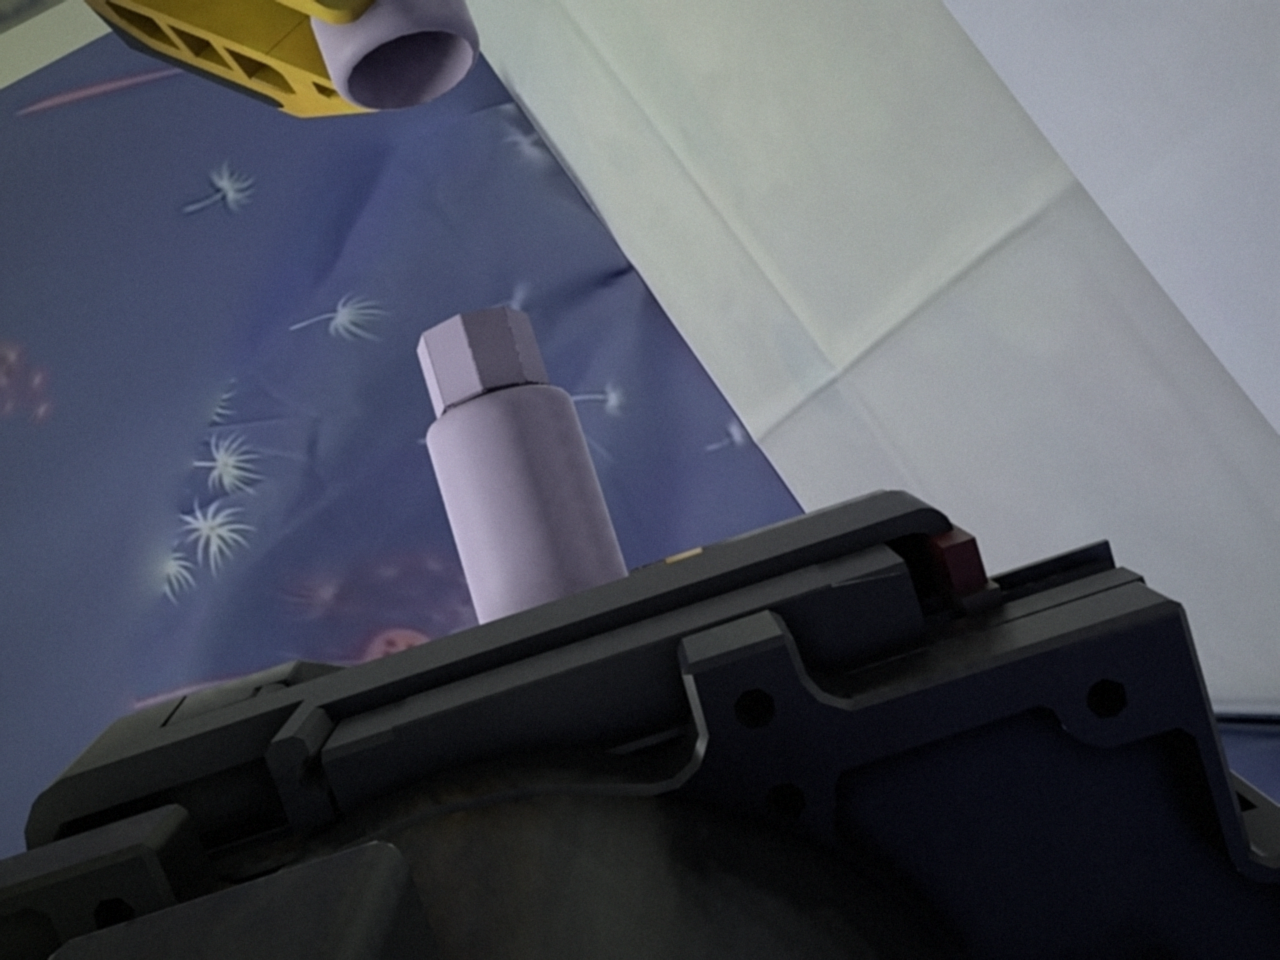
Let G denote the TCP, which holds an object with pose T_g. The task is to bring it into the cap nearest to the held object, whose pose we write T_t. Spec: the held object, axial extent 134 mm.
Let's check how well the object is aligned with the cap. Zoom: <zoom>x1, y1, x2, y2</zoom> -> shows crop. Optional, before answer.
<zoom>0, 0, 770, 770</zoom>
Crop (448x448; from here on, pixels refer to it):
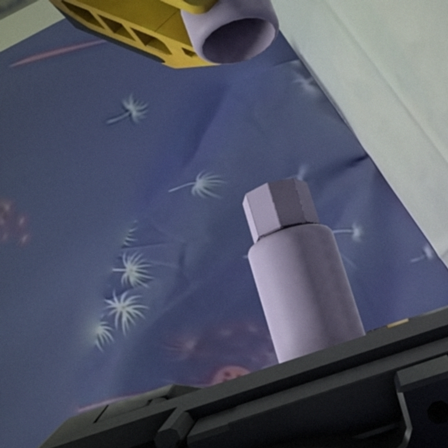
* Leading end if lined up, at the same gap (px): (288, 171)
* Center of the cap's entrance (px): (238, 41)
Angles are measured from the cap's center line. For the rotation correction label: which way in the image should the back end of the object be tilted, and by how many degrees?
Right, 3°
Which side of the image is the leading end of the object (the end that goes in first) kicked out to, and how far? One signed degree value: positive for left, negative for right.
-3°
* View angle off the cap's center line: 60°
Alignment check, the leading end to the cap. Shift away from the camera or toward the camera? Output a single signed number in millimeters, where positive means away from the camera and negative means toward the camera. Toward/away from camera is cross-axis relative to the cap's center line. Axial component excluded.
-11.5
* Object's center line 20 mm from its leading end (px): (297, 267)
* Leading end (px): (274, 193)
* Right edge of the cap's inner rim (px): (275, 29)
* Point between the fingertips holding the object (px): (349, 414)
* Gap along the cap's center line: 35.0 mm
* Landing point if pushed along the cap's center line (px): (229, 70)
